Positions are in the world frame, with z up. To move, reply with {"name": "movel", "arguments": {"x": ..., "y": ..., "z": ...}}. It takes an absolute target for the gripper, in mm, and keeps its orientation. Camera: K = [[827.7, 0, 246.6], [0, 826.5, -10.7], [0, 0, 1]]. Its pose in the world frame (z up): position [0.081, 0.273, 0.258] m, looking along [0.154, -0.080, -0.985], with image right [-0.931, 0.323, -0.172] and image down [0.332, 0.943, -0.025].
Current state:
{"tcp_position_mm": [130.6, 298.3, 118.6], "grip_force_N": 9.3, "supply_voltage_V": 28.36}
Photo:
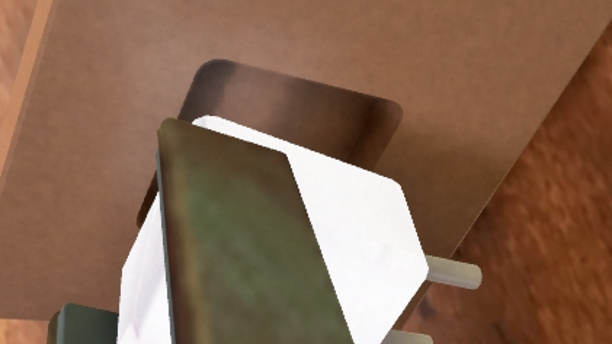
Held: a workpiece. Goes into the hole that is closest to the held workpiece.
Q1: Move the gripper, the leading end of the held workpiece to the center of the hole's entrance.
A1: {"name": "movel", "arguments": {"x": 127.5, "y": 289.8, "z": 106.4}}
